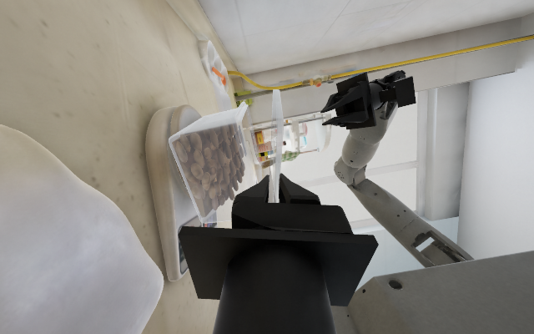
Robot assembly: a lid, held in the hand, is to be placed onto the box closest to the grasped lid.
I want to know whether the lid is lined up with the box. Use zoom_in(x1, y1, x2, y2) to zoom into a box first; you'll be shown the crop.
zoom_in(160, 40, 390, 270)
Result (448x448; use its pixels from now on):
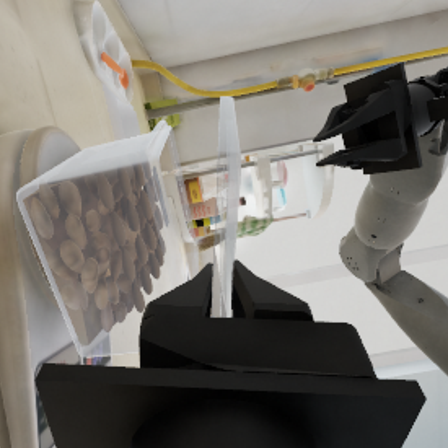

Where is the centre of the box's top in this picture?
(184, 219)

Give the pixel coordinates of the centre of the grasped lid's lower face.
(215, 211)

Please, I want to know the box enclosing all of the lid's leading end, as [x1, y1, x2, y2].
[209, 93, 220, 368]

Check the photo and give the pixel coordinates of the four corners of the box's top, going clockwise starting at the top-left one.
(170, 124), (197, 249), (202, 356), (155, 157)

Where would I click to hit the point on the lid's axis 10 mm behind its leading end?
(230, 211)

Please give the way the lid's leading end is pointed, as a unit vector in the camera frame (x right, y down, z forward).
[-1.00, -0.04, 0.02]

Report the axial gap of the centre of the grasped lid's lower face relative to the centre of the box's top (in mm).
23.9 mm

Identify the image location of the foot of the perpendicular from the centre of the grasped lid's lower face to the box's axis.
(215, 213)

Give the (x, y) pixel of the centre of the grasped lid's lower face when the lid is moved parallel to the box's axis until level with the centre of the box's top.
(181, 217)

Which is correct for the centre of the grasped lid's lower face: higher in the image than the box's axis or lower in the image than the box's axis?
Higher

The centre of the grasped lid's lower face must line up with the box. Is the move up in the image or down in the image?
Down

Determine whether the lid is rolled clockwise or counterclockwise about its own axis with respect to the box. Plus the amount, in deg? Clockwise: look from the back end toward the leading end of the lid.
Counterclockwise, 7.2°

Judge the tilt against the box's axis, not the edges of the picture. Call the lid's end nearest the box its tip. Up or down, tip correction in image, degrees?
Down 12.8°

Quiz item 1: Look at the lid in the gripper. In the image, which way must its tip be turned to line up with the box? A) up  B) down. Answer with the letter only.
B

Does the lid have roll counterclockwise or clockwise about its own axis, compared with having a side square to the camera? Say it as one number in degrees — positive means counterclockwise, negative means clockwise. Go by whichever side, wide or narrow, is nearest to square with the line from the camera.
25.6
